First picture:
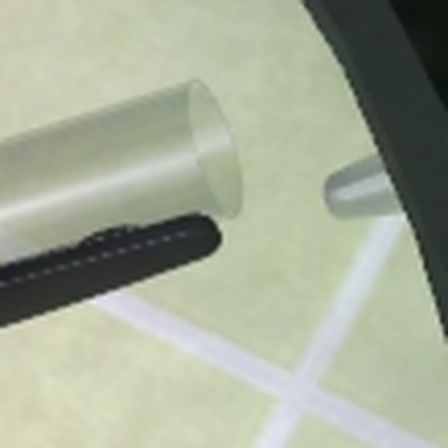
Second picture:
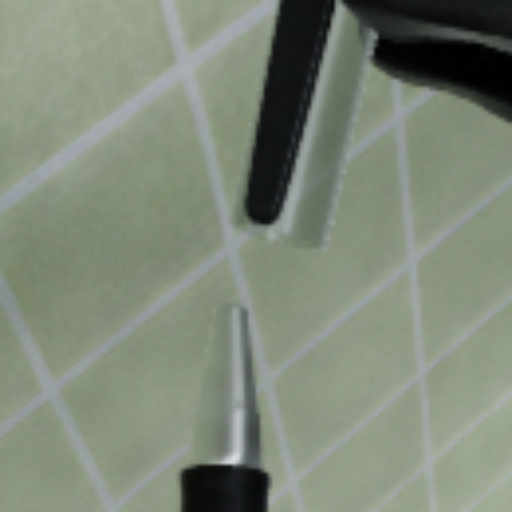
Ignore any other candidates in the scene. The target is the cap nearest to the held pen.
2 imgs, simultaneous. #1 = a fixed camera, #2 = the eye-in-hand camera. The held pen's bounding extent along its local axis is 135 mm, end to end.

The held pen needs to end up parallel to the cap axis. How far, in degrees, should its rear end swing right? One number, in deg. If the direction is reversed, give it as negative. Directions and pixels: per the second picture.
-10.6

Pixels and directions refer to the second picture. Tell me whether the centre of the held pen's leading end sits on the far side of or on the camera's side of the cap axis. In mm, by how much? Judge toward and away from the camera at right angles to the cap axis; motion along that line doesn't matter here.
5 mm to the camera's side

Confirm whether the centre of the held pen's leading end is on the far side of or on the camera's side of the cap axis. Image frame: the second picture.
camera's side

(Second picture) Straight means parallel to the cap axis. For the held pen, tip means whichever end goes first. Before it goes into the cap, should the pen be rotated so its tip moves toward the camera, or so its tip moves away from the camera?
It should be rotated so its tip moves toward the camera.
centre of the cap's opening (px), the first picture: (216, 148)
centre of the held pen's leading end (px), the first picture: (334, 198)
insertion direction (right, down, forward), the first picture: [-0.95, 0.28, 0.13]
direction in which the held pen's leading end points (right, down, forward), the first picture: [-0.86, 0.26, 0.44]
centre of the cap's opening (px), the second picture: (277, 237)
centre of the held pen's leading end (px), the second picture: (230, 308)
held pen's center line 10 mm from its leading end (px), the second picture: (226, 415)
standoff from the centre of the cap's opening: 8 mm
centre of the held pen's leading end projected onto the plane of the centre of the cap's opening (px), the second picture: (249, 223)
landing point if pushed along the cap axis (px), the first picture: (227, 230)
